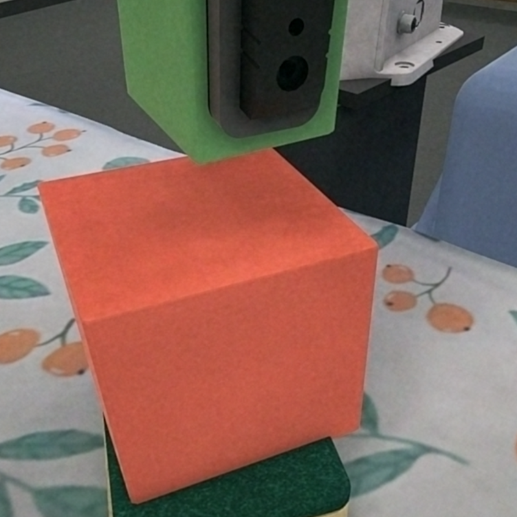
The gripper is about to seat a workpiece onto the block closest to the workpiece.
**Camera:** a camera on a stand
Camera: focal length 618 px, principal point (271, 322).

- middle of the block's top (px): (192, 210)
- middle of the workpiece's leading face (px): (228, 113)
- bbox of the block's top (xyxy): [35, 137, 381, 325]
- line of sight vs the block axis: 61.0°
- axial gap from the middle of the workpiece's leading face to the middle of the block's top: 0.0250 m
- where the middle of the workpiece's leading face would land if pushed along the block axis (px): (234, 207)
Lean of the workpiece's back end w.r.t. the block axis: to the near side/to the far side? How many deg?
7.0° to the near side
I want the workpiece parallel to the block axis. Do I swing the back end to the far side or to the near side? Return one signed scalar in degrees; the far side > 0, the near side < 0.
7.0
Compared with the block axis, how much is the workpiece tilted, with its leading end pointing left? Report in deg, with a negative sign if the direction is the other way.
1.5
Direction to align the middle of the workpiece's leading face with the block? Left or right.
left
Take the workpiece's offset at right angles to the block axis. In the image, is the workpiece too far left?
No
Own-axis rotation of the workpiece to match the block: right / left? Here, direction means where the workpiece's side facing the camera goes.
left
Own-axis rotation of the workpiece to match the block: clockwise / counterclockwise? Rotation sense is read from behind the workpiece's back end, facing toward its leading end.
clockwise
